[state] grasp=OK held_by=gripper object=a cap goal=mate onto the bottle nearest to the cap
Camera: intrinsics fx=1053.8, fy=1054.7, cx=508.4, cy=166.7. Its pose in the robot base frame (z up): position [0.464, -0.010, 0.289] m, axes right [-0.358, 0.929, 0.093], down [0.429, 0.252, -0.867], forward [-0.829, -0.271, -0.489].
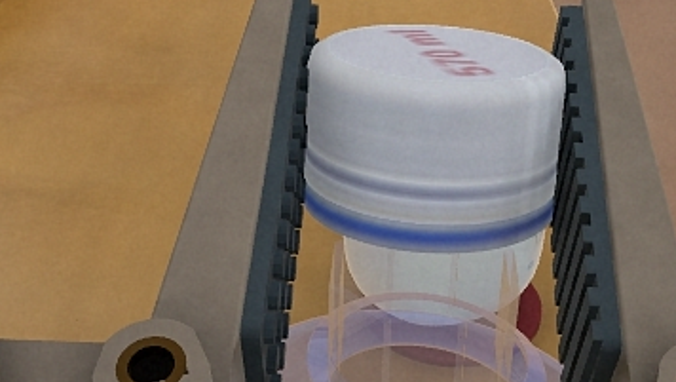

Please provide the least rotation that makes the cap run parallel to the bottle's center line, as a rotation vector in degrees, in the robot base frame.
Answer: [-4, 9, 0]
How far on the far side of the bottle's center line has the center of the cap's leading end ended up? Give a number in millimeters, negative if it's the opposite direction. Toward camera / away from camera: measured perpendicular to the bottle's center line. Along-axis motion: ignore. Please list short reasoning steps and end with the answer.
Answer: Lower end at (429, 201), bottle at (424, 266)
Gap along the axis ≈ 12.2 mm
Pushed straight on, it lands at (424, 275)
Its miss has a component of 8.3 px closer to the camera
Scale that way ≈ 4.09 px/mm
Offset = 8.3 / 4.09 = 2.0 mm
So: -2.0
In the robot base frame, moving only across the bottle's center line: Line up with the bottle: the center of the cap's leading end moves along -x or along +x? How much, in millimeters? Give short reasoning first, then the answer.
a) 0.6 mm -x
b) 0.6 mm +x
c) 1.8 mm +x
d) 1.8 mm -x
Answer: Move right ≈ -0.1 mm, along [-0.39, 0.92, 0.00]
Move farther from the camera ≈ 2.0 mm, along [-0.92, -0.39, 0.00]
x: -0.1 × -0.39 + 2.0 × -0.92 = -1.8 mm
So: d
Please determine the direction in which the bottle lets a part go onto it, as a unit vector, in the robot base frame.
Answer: [0.00, 0.00, -1.00]
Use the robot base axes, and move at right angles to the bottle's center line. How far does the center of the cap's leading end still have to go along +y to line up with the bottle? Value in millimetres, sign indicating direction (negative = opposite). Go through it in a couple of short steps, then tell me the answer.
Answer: Move right ≈ -0.1 mm, along [-0.39, 0.92, 0.00]
Move farther from the camera ≈ 2.0 mm, along [-0.92, -0.39, 0.00]
y: -0.1 × 0.92 + 2.0 × -0.39 = -0.9 mm
So: -0.9
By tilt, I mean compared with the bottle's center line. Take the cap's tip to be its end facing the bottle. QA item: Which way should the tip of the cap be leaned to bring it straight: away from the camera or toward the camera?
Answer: The tip should be leaned 9° away from the camera.
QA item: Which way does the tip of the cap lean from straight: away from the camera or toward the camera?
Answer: The tip leans 9° toward the camera.
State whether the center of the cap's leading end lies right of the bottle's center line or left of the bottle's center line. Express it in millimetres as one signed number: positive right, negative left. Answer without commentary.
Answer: 0.1
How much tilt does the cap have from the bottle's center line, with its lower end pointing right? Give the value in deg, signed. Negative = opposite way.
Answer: 0
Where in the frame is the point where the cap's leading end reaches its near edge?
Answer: (426, 254)
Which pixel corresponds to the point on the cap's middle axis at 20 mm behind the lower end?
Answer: (439, 57)
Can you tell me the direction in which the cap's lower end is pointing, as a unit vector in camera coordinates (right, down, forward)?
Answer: [-0.09, 0.94, 0.34]
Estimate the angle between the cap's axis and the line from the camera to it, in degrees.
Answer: 68 deg
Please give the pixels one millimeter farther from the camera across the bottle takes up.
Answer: 4.0
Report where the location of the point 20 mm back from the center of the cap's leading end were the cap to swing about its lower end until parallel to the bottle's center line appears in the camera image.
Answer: (438, 66)
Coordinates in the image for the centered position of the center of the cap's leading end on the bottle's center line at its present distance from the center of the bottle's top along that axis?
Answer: (429, 193)
